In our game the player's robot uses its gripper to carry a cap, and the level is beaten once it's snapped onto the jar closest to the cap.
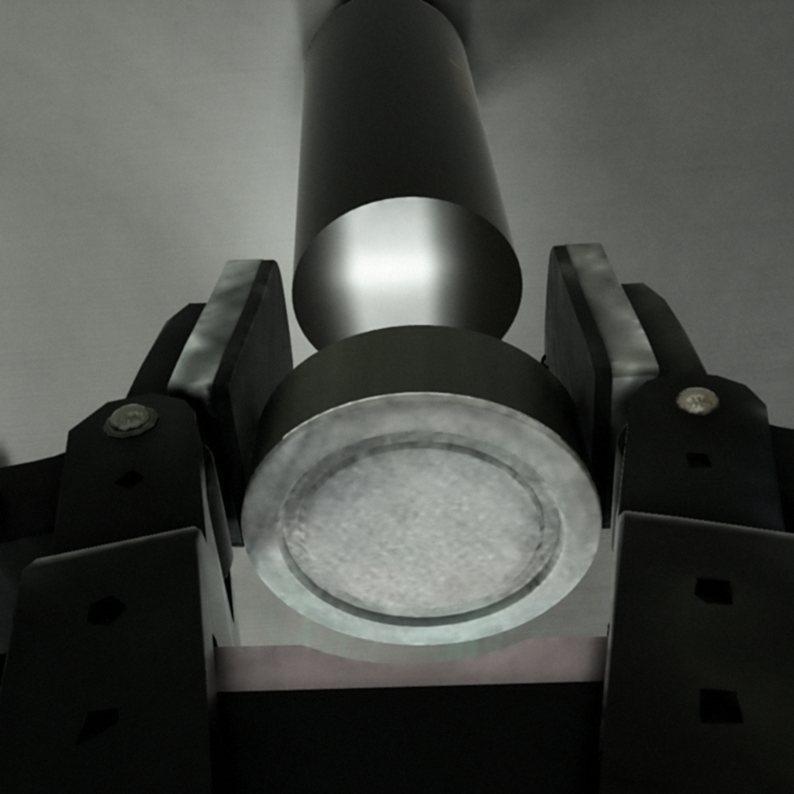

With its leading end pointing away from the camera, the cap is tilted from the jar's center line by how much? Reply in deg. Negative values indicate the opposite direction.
5
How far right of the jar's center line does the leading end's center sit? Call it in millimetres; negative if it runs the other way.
-0.5
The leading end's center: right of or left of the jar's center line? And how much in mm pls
0.5 mm left
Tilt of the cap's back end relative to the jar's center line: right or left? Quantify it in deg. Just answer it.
3° left
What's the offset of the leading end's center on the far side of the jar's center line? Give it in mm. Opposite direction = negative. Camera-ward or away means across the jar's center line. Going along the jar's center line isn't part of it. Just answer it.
-13.3
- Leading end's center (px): (419, 460)
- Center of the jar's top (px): (407, 298)
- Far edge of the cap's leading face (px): (429, 566)
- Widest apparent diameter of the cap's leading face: 329 px
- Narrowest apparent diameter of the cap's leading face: 241 px
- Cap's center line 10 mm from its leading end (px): (420, 520)
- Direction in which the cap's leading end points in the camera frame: [0.01, -0.63, 0.77]
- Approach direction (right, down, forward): [-0.05, -0.70, 0.71]
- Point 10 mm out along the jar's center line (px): (411, 335)
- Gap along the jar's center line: 49.2 mm
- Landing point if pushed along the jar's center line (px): (398, 234)
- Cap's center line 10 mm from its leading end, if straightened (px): (425, 525)
